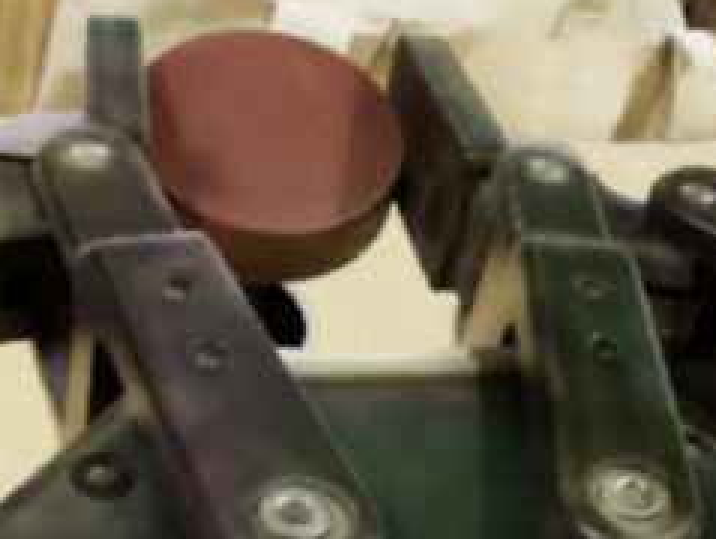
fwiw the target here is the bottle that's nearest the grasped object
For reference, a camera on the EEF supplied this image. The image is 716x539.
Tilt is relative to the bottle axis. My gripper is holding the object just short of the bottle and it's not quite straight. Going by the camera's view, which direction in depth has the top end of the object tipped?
Toward the camera

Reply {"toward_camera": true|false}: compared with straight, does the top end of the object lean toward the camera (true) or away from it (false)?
{"toward_camera": true}

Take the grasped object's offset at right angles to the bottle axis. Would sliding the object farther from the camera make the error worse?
No
